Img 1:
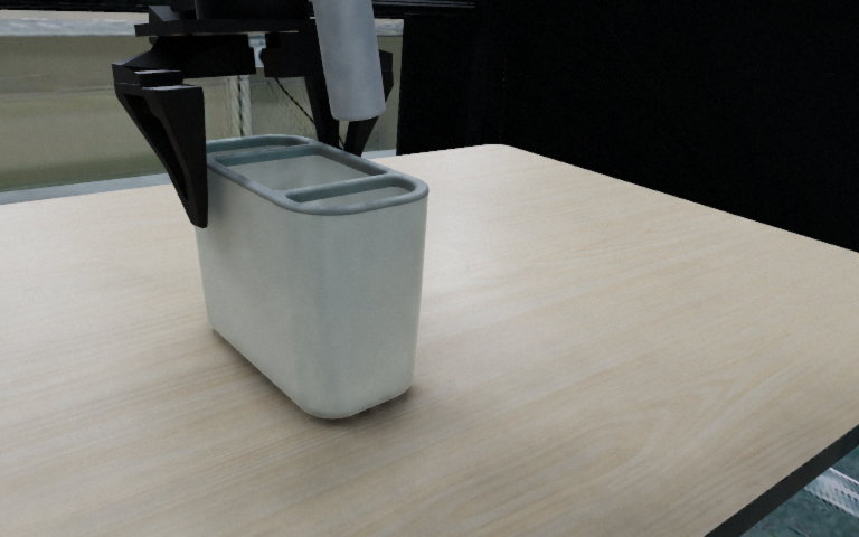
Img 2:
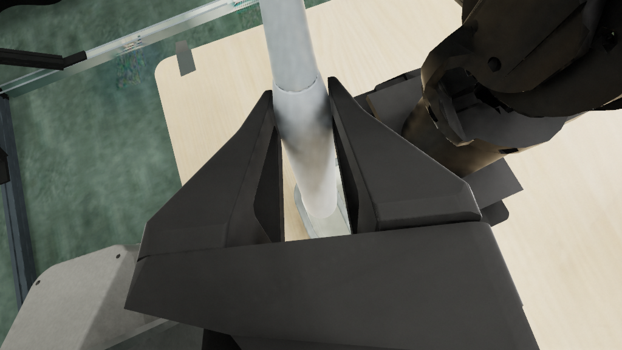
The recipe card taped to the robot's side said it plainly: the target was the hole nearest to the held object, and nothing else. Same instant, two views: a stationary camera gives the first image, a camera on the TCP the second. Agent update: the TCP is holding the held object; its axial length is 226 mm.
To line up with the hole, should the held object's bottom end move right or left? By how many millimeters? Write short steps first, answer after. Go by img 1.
Leading end at (359, 114), hole at (359, 191)
Gap along the axis ≈ 35.6 mm
Pushed straight in, it lands at (358, 191)
Its miss has a component of 1.1 px left
Scale that way ≈ 2.14 px/mm
Offset = 1.1 / 2.14 = 0.5 mm
Answer: Right, 0.5 mm
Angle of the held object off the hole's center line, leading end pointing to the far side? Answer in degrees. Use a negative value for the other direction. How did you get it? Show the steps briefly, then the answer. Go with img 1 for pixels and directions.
If it were straight, the held object would be seen about 80° from end-on
It's seen about 76° from end-on
Its tail end leans 80 - 76 = 4° to the near side, so its leading end points to the far side
Answer: 4
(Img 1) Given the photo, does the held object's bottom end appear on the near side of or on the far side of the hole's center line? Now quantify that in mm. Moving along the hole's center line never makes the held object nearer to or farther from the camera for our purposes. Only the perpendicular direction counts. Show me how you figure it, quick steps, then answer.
Leading end at (359, 114), hole at (359, 191)
Gap along the axis ≈ 35.6 mm
Pushed straight in, it lands at (358, 191)
Its miss has a component of 0.1 px to the near side
Scale that way ≈ 0.61 px/mm
Offset = 0.1 / 0.61 = 0.2 mm
Answer: Near side, 0.2 mm
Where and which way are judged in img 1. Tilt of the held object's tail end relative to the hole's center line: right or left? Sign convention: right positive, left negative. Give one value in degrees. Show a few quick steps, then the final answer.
Leading end at (359, 114)
30 mm back along its center line: (348, 45)
If it were straight, that would be at (359, 44)
The difference has a component of 10.9 px left
At about 2.34 px/mm, that's 10.9 / 2.34 = 4.7 mm
Its tail end leans asin(4.7 / 30) = 9° that way, so its leading end points right
Answer: -9
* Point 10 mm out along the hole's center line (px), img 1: (359, 170)
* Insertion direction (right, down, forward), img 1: [-0.05, 0.92, 0.39]
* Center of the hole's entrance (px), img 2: (322, 209)
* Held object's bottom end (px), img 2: (321, 203)
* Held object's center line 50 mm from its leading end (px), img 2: (316, 179)
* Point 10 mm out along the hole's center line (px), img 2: (322, 208)
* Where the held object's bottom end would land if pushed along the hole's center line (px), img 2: (322, 209)
